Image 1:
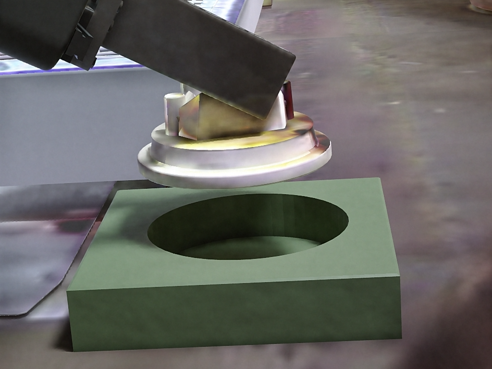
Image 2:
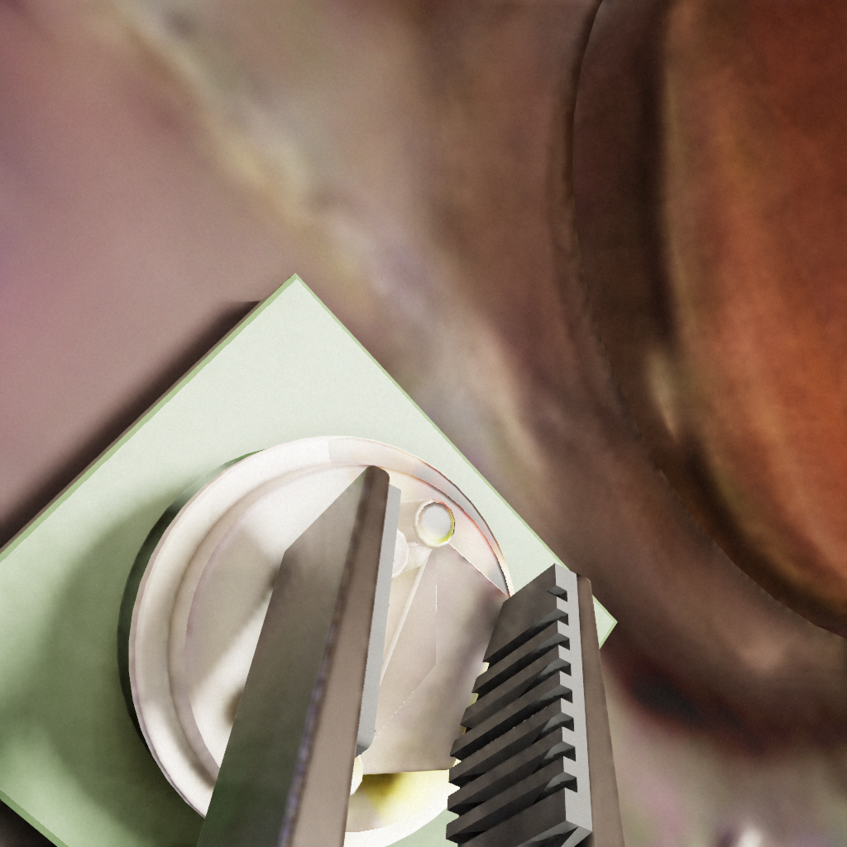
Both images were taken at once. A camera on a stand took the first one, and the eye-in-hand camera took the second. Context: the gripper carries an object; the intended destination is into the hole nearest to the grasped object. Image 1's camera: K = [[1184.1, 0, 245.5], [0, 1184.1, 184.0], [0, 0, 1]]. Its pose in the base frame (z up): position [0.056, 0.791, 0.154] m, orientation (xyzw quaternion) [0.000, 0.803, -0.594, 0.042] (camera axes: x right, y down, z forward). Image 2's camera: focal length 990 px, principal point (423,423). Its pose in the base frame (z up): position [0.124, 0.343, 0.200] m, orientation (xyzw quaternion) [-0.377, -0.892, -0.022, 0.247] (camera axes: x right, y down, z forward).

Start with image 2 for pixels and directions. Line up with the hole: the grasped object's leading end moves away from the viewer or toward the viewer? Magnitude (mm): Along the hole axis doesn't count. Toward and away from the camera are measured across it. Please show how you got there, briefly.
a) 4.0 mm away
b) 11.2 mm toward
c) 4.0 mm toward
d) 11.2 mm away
Image 2: leading end at (334,638), hole at (309,630)
Image 1: leading end at (234,160), hole at (247,224)
Let g be the gap along the axis, d the offset away from image 2's camera, and s the offset downward in image 2
s ≈ 1.0 mm
In image 2 it looks 4.3 mm out along the axis: 0.36 g + 0.93 d - 0.01 s = 4.3
In image 1 it looks 22.2 mm out along the axis: 0.95 g - 0.28 d - 0.17 s = 22.2
Solving: g = 22.4 mm, d = -4.0 mm
Final answer: a
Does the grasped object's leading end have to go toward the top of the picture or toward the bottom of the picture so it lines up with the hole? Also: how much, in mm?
1.0 mm up
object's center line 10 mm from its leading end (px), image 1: (232,133)
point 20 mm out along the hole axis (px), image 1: (243,169)
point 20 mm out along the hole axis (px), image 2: (351,634)
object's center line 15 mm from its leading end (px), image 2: (371,643)
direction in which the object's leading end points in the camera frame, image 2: [-0.46, 0.14, 0.88]
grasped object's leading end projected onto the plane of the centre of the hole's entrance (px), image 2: (288,633)
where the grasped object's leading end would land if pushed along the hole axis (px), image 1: (239,222)
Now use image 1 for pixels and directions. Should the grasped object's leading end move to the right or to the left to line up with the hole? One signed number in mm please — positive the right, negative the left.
+2.9
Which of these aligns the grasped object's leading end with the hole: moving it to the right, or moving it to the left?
right
